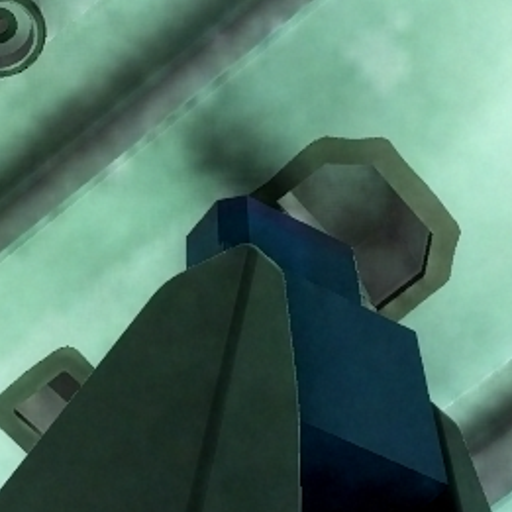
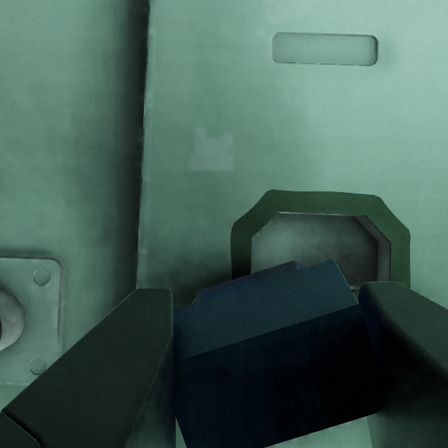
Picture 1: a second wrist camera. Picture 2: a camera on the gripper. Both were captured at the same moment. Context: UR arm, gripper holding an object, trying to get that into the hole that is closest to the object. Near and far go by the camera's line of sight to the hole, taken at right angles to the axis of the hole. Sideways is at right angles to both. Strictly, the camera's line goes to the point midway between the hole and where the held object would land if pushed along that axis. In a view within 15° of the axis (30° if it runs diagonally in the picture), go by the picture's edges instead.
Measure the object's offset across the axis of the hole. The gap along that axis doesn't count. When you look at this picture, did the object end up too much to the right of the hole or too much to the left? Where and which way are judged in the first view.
left

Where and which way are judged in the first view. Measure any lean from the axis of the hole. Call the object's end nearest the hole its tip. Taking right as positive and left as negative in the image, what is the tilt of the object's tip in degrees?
13°

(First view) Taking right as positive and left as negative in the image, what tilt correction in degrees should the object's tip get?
-13°

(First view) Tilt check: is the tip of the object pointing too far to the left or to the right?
right

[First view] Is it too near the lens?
Yes

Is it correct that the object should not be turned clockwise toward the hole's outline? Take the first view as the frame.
No

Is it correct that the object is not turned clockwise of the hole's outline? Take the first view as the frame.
Yes

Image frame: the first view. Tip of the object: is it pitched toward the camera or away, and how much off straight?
Toward, 7°
